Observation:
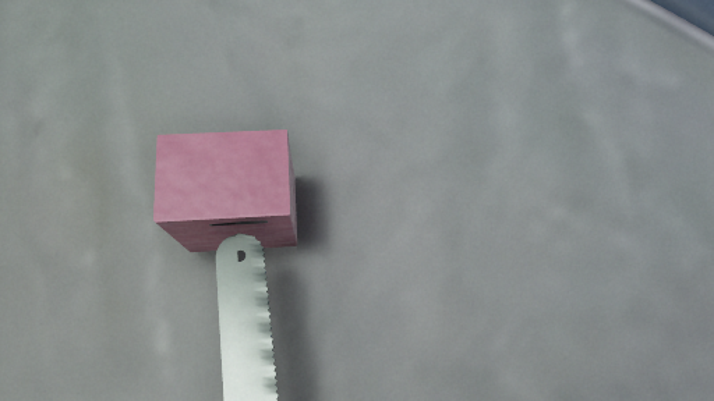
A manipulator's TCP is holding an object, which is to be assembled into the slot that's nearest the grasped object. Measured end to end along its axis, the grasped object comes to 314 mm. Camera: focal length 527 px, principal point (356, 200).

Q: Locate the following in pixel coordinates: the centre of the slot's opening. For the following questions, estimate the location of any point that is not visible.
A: (238, 223)
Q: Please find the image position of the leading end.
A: (238, 233)
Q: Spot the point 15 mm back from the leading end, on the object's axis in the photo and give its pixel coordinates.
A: (243, 292)
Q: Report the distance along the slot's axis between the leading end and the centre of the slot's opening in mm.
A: 3 mm
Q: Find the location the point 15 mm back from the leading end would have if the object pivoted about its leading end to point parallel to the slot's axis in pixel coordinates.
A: (239, 294)
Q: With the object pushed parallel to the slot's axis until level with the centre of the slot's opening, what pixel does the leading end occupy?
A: (238, 223)
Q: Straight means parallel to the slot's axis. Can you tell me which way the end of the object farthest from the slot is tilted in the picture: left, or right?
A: Right
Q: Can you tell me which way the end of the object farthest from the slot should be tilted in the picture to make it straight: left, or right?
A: Left
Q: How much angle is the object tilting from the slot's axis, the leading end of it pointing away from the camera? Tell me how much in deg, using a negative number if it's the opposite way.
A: 8
